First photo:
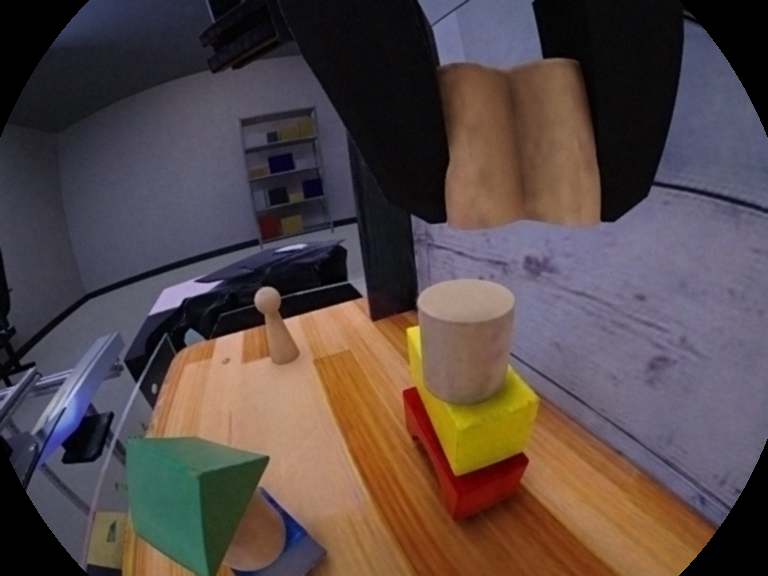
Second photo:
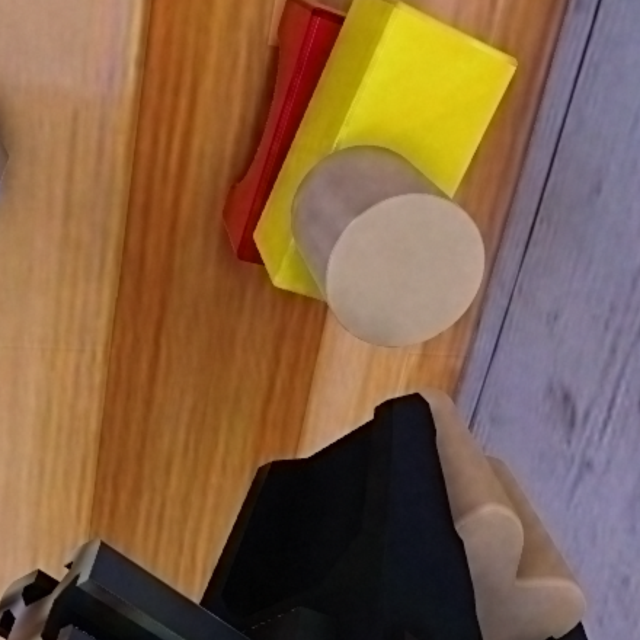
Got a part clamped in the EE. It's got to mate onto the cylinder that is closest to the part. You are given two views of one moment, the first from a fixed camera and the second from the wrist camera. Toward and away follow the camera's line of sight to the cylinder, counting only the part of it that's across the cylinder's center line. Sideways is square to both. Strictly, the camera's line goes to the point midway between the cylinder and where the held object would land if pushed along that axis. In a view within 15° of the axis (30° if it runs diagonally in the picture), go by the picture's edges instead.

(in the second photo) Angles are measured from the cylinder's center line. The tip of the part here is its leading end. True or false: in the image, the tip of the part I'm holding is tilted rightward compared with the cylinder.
True
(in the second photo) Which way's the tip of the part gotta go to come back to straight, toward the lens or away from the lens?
Toward
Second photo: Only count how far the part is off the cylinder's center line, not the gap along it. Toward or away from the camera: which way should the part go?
Toward the camera
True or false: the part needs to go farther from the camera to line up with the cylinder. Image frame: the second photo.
False
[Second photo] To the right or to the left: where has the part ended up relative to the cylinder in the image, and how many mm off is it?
To the left, 17.5 mm
